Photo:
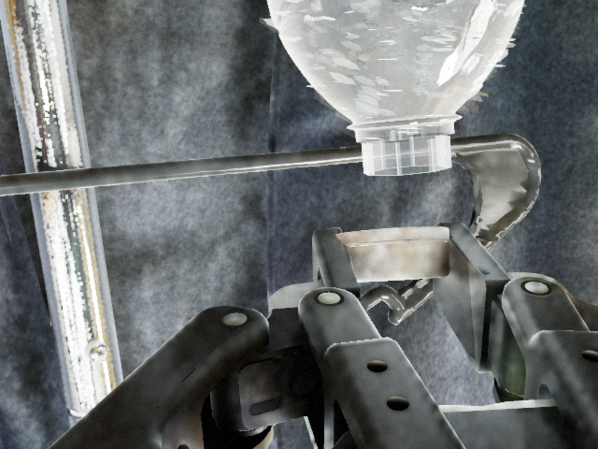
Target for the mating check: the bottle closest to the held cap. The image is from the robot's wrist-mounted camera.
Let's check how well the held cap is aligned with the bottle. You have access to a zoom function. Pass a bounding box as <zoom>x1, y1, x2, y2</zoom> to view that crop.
<zoom>250, 90, 520, 360</zoom>
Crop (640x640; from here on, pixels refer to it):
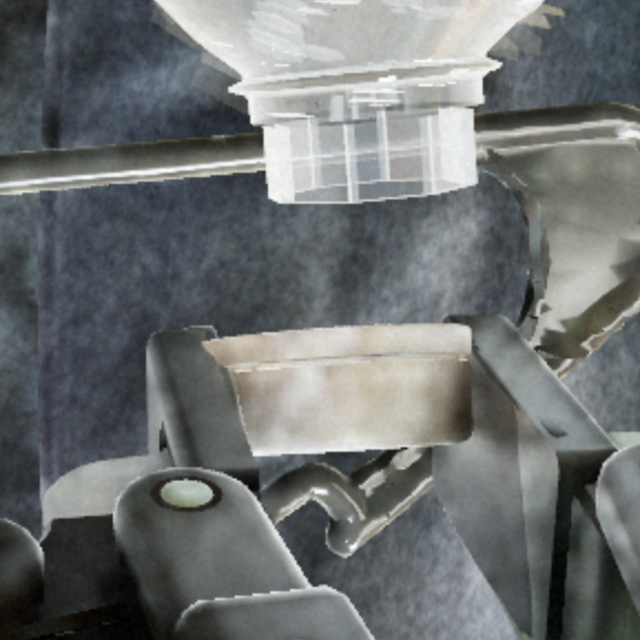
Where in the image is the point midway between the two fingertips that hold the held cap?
[321, 403]
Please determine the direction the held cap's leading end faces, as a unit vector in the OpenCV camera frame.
[-0.06, -1.00, 0.08]
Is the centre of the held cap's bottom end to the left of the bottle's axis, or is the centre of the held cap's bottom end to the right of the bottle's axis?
left
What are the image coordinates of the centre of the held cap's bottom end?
[332, 335]
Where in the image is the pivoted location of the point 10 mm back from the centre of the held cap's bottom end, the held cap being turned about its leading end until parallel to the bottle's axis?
[339, 427]
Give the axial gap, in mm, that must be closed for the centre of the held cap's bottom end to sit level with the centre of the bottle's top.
14 mm
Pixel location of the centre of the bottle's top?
[370, 190]
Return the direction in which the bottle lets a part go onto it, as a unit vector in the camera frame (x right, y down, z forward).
[-0.10, -0.98, -0.17]
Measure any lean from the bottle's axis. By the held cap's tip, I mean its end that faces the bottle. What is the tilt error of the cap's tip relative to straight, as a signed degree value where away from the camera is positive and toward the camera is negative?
+14°
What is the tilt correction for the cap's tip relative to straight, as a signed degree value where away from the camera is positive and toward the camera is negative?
-14°
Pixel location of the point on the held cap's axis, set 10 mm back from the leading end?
[338, 430]
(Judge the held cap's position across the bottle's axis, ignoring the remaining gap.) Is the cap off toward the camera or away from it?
toward
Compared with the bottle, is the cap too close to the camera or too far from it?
Too close
